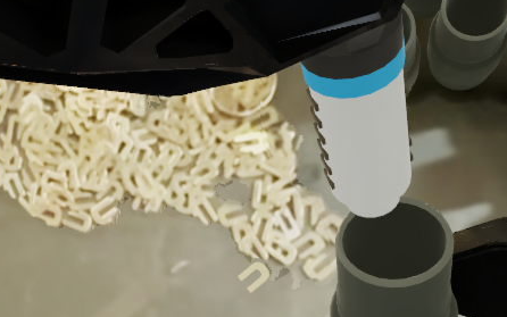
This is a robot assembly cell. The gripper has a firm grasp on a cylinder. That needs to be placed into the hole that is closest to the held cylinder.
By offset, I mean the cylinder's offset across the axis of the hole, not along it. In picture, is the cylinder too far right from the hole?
No

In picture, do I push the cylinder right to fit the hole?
Yes

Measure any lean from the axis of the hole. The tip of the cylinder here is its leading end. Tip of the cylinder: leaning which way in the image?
Right

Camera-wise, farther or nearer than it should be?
Farther
